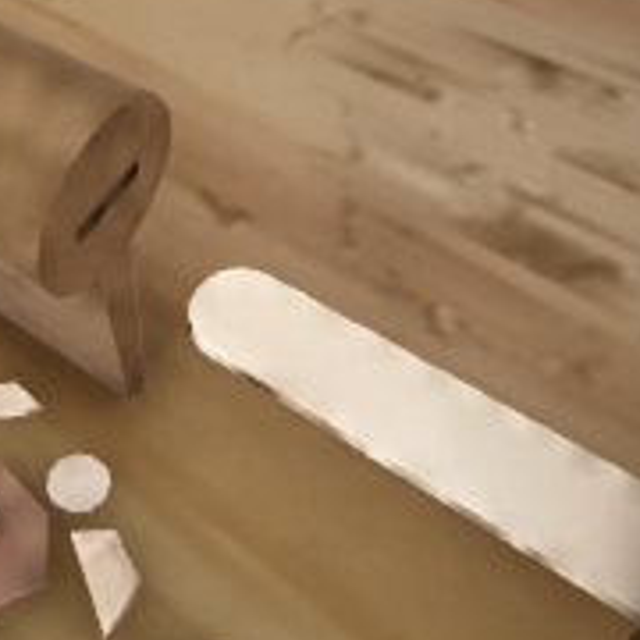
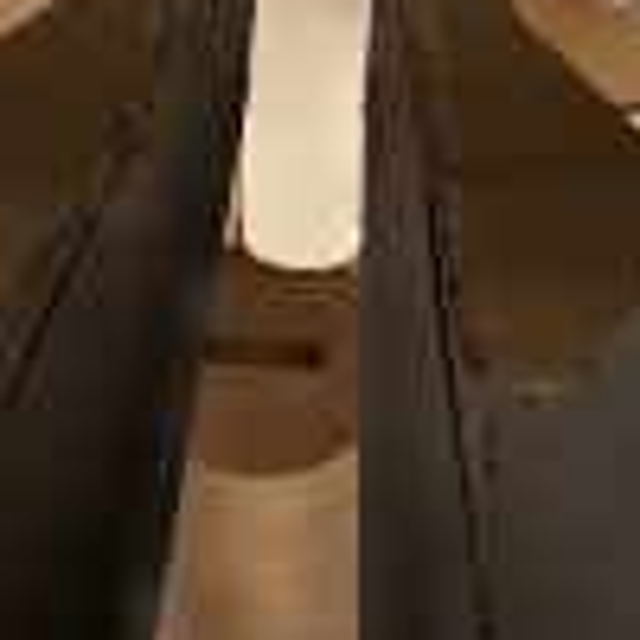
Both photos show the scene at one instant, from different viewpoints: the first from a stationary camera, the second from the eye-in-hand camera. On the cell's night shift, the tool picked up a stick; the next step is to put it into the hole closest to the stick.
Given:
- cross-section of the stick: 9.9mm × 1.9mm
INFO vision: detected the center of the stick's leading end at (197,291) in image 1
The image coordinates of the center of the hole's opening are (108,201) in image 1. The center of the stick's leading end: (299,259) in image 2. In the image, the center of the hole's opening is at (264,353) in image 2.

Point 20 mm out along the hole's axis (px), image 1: (280,296)
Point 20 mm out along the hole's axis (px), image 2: (265,236)
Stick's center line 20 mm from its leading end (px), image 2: (306,128)
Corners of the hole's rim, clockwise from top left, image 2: (206,334), (325,344), (323,371), (203,362)
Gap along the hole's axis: 12.8 mm
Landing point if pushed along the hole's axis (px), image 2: (297,332)
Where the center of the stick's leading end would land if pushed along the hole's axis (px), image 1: (94,232)

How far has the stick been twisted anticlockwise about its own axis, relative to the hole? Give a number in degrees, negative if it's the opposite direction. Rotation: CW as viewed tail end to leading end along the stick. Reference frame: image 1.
0

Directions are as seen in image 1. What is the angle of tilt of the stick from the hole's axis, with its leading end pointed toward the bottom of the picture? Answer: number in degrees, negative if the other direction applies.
-1

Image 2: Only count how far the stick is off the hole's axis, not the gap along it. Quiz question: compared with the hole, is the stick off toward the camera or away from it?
Away from it
